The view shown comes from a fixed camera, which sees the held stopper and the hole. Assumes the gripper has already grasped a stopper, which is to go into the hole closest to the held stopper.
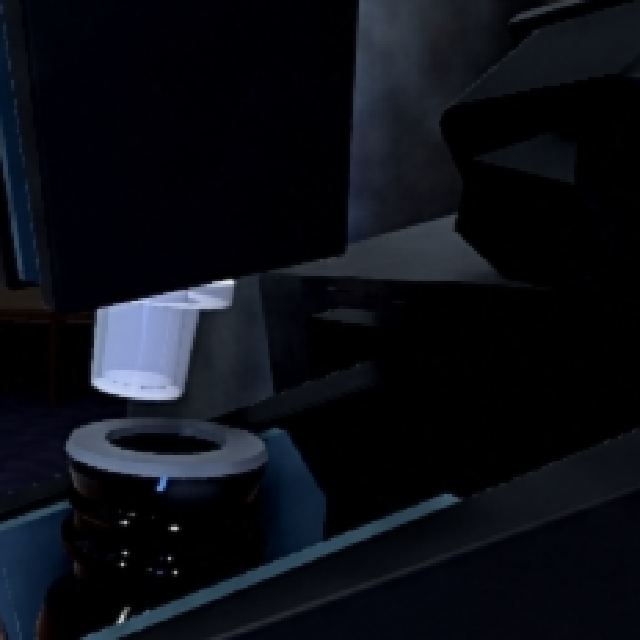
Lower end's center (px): [136, 388]
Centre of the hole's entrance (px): [165, 439]
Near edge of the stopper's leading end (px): [135, 399]
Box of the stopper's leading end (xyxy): [90, 376, 183, 400]
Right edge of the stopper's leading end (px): [183, 394]
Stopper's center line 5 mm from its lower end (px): [142, 342]
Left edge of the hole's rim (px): [107, 437]
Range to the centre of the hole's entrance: 7.5 cm
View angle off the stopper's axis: 77°
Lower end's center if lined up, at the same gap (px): [166, 407]
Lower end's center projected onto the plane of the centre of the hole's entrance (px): [135, 416]
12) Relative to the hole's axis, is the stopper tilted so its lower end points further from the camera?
Yes
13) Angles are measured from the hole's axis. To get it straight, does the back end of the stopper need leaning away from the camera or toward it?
Away from the camera
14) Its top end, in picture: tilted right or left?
right
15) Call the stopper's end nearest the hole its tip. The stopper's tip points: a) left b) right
a
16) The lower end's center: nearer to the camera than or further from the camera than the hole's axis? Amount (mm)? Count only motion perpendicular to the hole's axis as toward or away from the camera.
10 mm further
